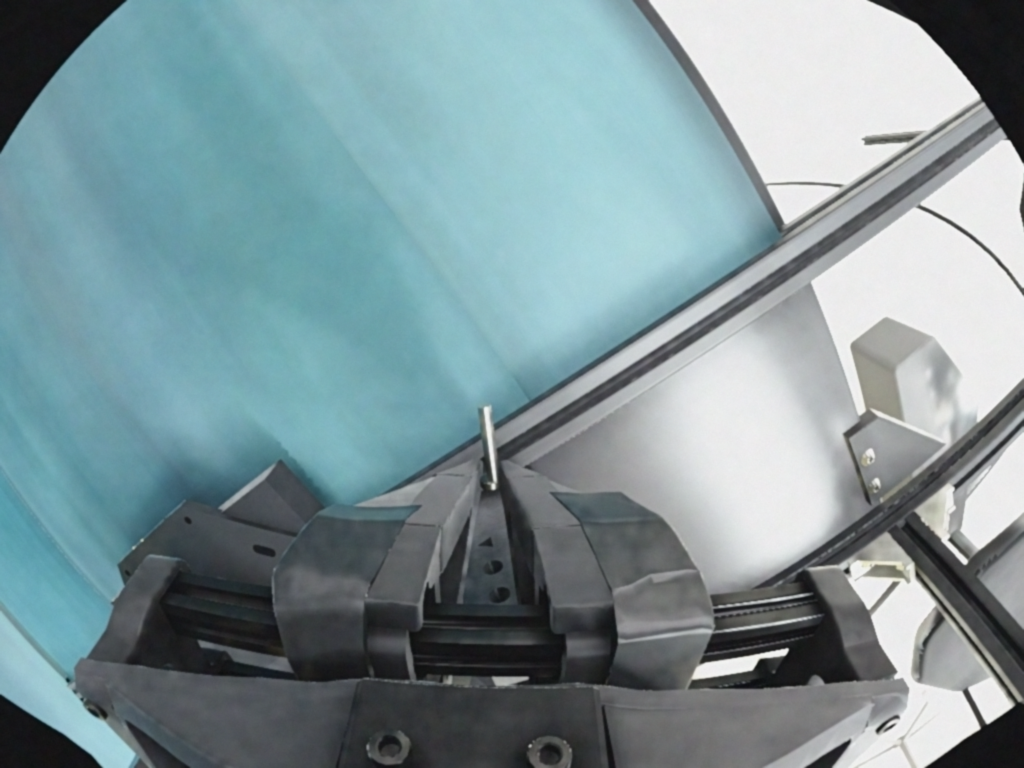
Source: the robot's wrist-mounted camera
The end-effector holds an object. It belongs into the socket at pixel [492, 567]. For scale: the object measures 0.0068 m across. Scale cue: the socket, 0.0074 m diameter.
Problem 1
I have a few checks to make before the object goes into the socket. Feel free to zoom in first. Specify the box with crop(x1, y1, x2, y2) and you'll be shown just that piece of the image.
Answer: crop(380, 370, 650, 640)
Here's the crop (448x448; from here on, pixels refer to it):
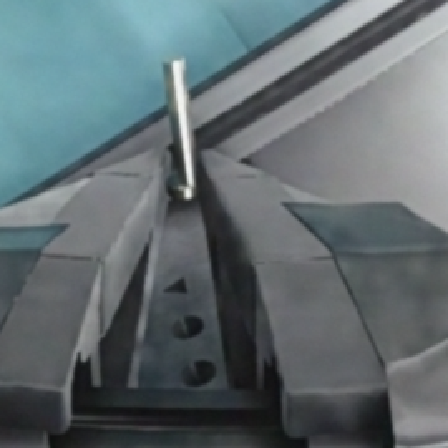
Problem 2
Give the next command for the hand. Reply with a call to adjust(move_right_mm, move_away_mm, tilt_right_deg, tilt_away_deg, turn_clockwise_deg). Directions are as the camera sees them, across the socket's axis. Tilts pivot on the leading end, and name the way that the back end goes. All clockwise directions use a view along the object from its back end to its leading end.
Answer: adjust(-8.3, -2.4, -8, 1, 0)
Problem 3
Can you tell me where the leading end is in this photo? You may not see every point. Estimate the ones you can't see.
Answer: (184, 191)
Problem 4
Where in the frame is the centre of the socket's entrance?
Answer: (187, 327)
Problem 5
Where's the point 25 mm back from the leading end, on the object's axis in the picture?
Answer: (167, 74)
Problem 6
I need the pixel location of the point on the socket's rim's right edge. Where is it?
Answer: (203, 322)
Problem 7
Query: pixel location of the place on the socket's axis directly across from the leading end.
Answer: (145, 211)
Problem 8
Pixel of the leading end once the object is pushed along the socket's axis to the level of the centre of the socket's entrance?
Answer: (222, 308)
